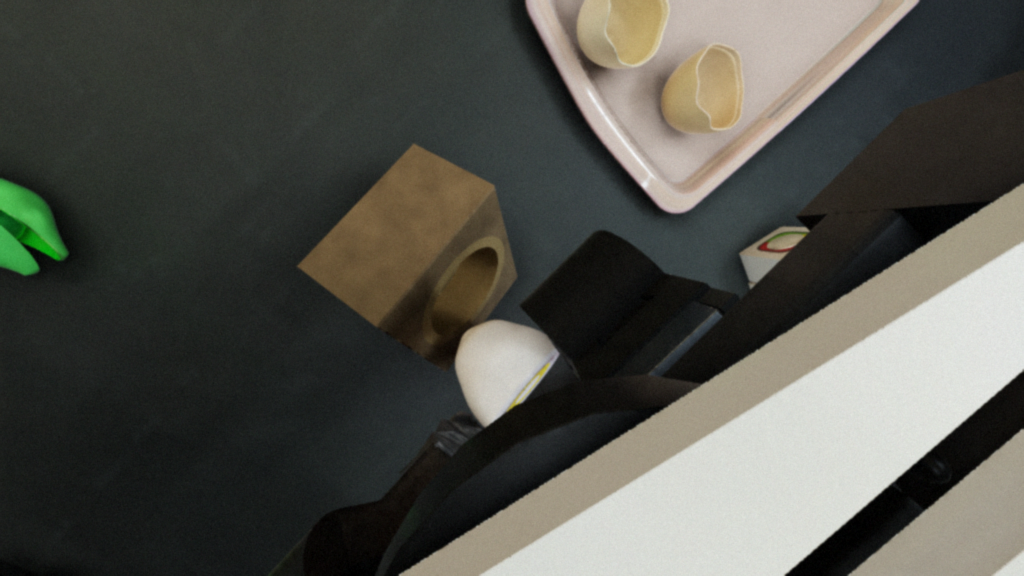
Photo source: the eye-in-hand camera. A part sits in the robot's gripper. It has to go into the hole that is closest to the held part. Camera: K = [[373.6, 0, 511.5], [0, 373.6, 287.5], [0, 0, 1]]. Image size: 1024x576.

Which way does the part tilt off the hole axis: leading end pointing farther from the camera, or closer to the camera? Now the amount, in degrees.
3 deg closer
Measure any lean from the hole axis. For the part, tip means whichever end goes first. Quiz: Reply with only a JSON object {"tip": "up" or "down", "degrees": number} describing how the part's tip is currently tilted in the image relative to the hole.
{"tip": "up", "degrees": 7}
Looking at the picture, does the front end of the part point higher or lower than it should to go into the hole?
higher
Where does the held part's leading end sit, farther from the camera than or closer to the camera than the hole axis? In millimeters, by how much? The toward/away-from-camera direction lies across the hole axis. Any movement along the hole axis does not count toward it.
1 mm closer
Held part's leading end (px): [465, 333]
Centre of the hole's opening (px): [467, 292]
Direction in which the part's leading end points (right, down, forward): [-0.74, -0.61, 0.28]
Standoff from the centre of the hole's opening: 9 mm
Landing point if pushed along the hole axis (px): [447, 320]
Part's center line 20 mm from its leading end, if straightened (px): [507, 362]
